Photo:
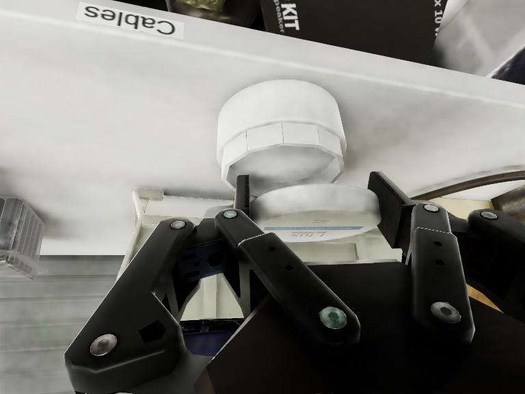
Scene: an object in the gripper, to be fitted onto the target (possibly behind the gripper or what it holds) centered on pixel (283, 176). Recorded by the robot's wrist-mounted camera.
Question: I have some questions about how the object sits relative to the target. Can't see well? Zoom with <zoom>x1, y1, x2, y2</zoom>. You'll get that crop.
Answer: <zoom>140, 10, 440, 310</zoom>
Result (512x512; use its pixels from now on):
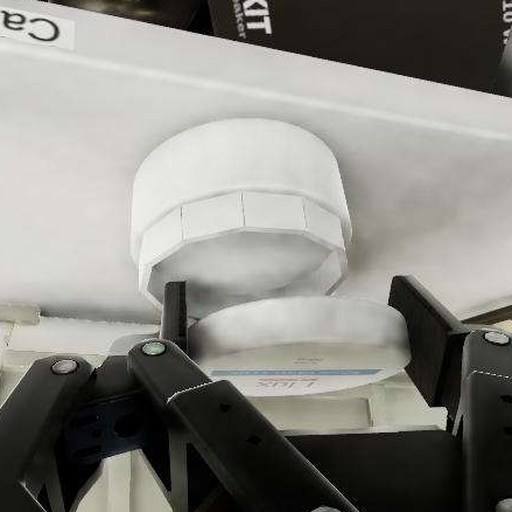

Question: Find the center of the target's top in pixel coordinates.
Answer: (244, 283)

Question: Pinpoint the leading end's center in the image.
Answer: (291, 333)

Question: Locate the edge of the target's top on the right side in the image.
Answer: (350, 271)

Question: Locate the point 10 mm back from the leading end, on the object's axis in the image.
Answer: (294, 366)

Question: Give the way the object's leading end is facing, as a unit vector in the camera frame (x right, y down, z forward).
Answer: [-0.04, -0.94, 0.33]

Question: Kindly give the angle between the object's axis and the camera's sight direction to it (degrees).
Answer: 73

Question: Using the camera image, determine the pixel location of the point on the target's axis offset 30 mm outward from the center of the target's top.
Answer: (253, 389)

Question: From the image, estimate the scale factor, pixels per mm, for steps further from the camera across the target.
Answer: 1.6

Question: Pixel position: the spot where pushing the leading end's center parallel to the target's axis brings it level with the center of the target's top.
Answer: (287, 303)

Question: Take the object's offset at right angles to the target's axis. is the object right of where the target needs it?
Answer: yes

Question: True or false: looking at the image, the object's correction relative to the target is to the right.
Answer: False

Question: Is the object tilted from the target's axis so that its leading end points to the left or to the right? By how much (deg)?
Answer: 2 deg right

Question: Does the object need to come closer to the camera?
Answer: Yes.

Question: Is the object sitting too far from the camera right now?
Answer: Yes

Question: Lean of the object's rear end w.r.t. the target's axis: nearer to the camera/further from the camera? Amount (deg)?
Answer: 3 deg further

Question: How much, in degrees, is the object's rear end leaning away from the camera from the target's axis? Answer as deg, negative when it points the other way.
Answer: 3
